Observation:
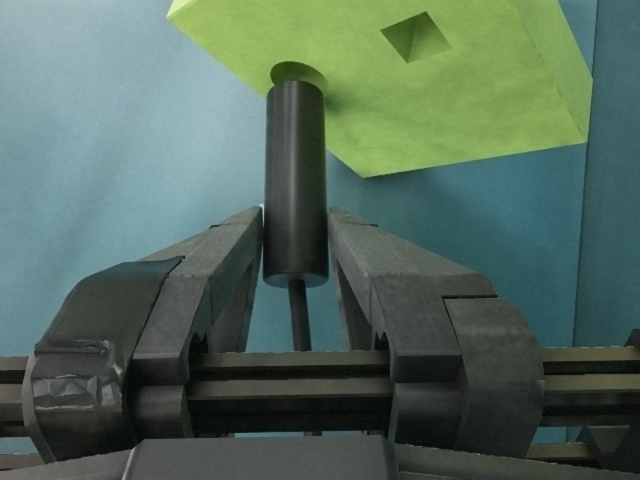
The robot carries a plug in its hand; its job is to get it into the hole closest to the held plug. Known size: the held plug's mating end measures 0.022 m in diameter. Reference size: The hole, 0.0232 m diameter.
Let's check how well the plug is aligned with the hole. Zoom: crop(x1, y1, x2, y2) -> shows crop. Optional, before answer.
crop(90, 40, 400, 350)
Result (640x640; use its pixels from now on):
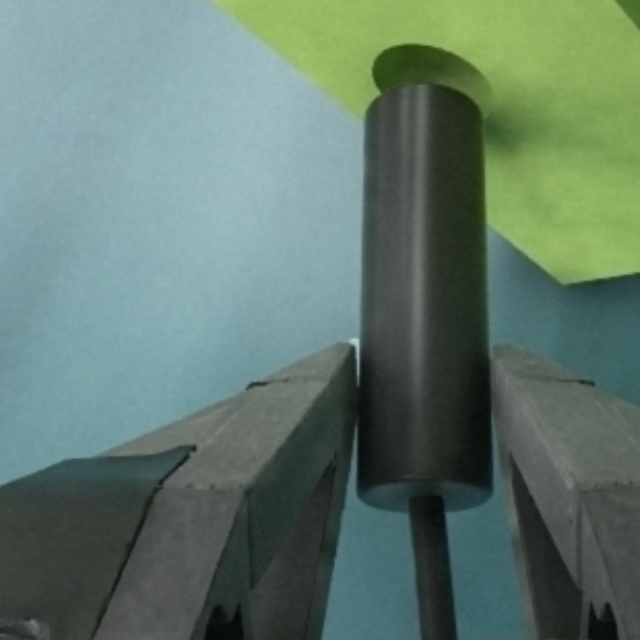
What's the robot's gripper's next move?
Tilt the plug's rear end 14.6° to the left and 4.8° away from the viewer, pivoting on its leading end. Shift the plug 2.4 mm toward the viewer. Then guide it straight in.
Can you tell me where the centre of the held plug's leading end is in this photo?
(424, 118)
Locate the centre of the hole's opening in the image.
(433, 87)
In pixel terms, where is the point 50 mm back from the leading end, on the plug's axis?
(425, 370)
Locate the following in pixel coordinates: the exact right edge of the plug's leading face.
(482, 126)
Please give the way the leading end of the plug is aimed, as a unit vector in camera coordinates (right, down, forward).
[-0.02, -0.94, 0.34]
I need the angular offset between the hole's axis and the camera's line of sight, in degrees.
55.6°
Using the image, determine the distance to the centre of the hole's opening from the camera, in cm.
19.3 cm
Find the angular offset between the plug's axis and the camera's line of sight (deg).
53.9°
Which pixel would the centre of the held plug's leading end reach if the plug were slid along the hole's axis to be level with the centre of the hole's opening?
(431, 95)
